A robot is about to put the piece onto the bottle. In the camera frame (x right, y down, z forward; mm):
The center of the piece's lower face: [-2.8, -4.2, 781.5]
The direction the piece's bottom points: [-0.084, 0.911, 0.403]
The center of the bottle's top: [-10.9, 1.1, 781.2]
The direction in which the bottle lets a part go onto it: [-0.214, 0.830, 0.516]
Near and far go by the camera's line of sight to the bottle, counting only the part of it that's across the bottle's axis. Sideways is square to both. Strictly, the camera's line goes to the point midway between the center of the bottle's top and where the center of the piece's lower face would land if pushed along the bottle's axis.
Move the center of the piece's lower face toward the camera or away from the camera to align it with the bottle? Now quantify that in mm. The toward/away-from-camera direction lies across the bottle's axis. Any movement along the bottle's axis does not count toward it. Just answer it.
3.8 mm toward

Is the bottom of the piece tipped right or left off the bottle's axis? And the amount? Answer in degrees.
8 deg right

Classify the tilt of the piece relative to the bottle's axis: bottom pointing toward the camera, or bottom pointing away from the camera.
toward

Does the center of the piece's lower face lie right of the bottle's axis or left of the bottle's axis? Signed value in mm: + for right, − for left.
+6.5
